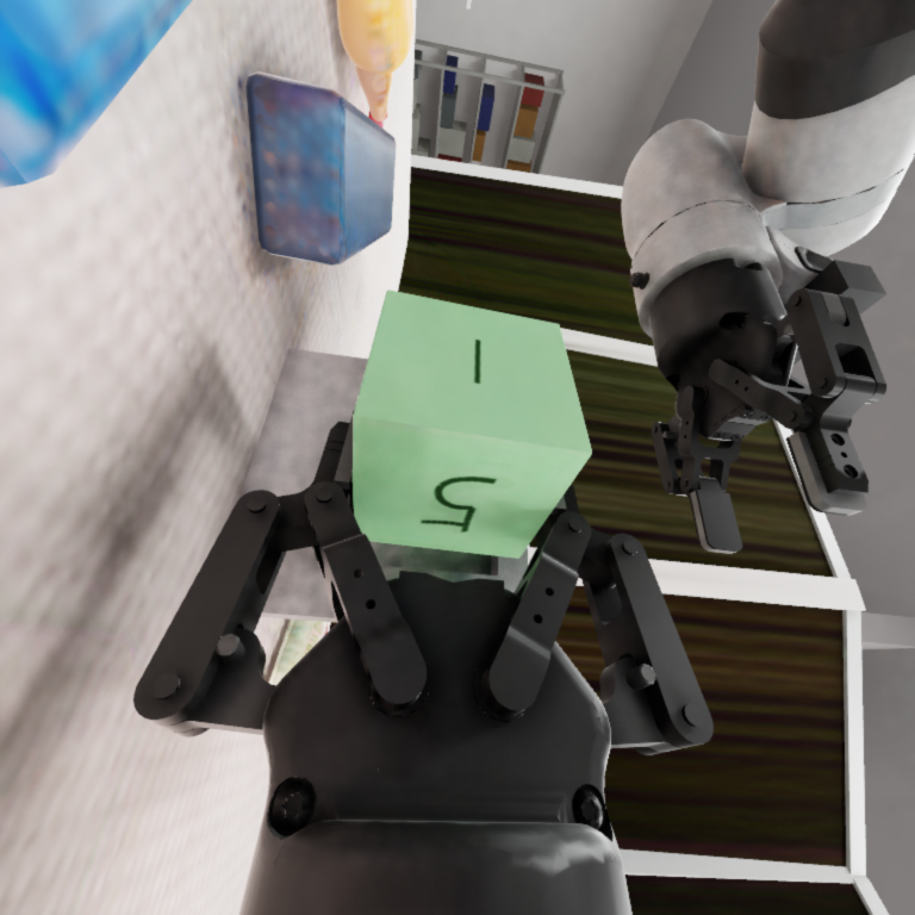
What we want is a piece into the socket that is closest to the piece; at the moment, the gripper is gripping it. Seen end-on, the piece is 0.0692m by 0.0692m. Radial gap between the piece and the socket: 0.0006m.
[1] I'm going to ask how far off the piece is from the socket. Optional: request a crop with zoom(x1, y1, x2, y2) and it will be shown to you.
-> zoom(300, 320, 650, 670)
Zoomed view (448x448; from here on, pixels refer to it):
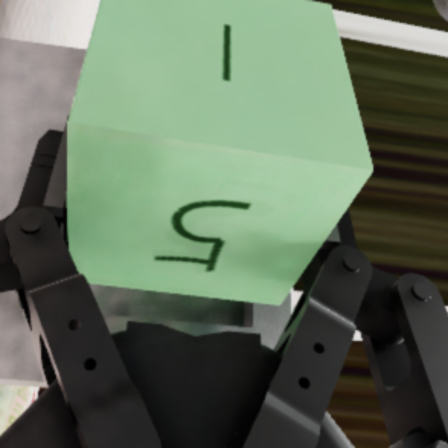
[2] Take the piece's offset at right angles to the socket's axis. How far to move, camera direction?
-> 3.4 mm toward the camera.
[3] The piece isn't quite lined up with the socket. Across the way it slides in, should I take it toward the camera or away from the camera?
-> toward
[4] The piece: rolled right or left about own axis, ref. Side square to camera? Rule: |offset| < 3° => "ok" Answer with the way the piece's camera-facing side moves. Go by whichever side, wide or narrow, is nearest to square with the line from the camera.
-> Right
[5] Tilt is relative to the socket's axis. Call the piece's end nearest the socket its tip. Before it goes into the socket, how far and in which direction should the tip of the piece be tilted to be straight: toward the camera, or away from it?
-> 14° away from the camera
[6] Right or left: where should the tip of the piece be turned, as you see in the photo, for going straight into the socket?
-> right
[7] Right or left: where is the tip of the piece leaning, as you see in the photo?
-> left
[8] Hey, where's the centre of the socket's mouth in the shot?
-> [162, 223]
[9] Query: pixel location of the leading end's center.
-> [181, 207]
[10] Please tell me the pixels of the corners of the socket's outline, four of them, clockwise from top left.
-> [83, 132], [255, 152], [253, 327], [49, 309]
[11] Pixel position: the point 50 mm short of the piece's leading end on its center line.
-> [210, 105]
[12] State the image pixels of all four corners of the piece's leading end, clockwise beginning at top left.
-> [98, 124], [267, 151], [280, 306], [65, 281]
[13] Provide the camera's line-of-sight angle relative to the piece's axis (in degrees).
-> 38°
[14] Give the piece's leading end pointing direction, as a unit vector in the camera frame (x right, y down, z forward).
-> [-0.20, 0.63, 0.75]
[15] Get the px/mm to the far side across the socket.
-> 2.5
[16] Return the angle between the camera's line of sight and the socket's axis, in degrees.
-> 22°
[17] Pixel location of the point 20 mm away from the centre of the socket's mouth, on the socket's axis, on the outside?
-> [166, 202]
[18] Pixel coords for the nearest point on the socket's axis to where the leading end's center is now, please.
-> [164, 212]
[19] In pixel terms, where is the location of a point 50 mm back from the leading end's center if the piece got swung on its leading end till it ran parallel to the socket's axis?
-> [199, 135]
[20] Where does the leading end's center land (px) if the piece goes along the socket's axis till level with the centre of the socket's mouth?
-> [178, 218]
